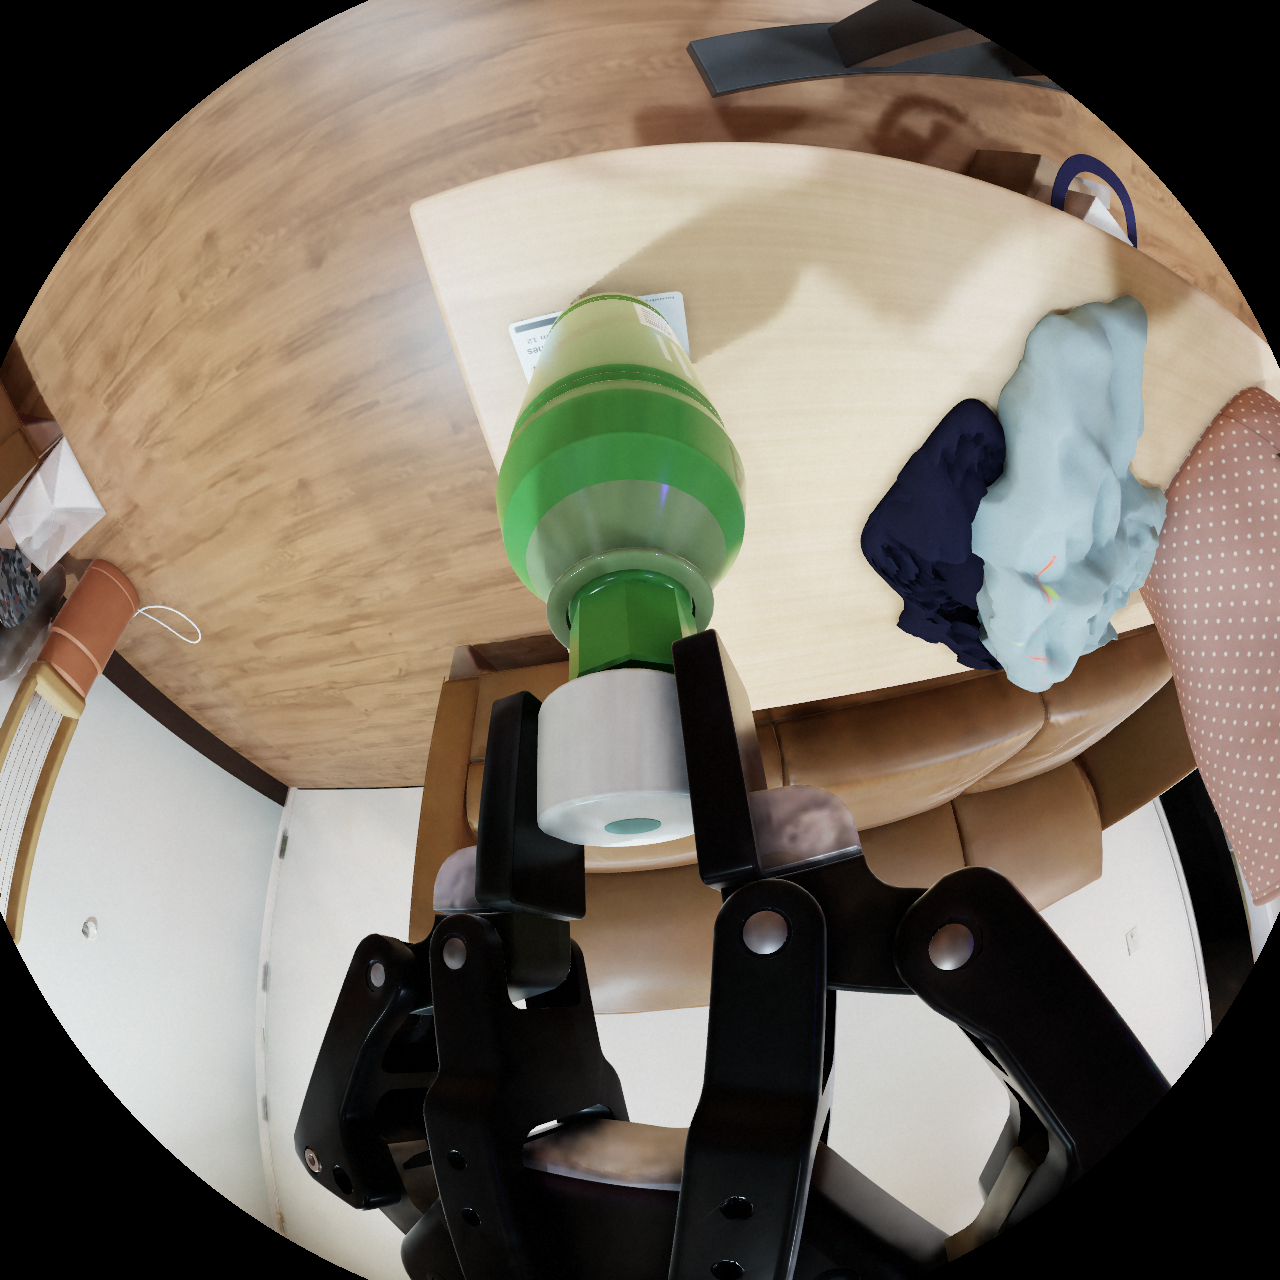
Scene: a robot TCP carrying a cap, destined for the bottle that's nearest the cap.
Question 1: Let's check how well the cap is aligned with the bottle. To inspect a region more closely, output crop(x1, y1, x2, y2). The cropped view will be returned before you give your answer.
crop(500, 630, 780, 910)
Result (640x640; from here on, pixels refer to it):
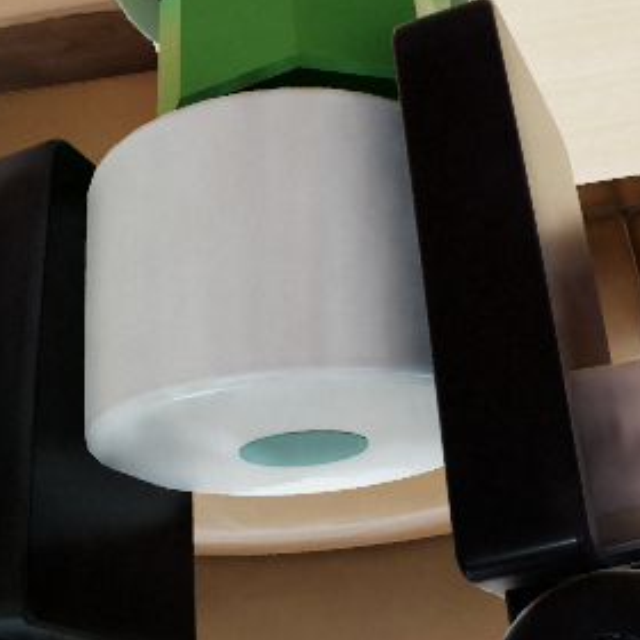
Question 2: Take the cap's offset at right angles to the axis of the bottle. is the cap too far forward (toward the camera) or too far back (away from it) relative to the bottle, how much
too far back, 2 mm
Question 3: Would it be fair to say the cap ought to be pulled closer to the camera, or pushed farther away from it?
pulled
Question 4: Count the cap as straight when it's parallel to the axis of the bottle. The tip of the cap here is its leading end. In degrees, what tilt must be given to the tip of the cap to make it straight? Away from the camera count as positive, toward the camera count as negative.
+2°
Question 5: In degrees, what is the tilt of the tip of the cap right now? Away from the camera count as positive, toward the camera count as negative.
-2°
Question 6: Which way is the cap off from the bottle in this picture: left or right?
left
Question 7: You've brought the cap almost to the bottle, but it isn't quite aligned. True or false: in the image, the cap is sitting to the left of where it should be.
True
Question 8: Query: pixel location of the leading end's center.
[282, 192]
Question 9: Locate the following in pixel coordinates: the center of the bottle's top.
[314, 150]
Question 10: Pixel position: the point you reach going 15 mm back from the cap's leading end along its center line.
[297, 374]
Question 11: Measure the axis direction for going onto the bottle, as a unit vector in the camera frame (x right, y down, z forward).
[-0.07, -0.77, 0.63]
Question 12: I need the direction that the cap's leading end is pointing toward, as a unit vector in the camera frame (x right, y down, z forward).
[-0.09, -0.79, 0.61]
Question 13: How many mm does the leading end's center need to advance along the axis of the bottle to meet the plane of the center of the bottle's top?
2 mm
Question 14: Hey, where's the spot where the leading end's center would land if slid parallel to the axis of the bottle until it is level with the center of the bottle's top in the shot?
[280, 167]
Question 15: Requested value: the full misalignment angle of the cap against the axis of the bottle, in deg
2
